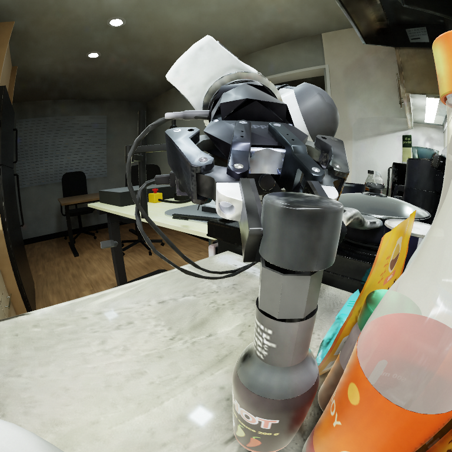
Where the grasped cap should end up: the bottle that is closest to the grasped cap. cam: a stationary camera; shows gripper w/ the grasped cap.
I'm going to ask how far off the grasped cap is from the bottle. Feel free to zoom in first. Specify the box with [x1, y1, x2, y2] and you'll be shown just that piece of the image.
[230, 190, 350, 310]
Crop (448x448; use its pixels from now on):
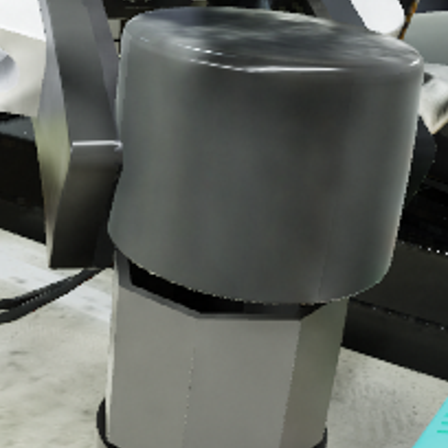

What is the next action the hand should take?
Tilt the grasped cap's tail end 3° left and 3° farther from the camera, pivoting on its leading end. Move the grasped cap 1.9 mm left and 1.6 mm closer to the camera. Then push it straight on.
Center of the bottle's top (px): (229, 268)
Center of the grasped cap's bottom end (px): (248, 237)
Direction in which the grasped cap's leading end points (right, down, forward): [-0.03, 0.95, 0.31]
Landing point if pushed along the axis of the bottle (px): (245, 264)
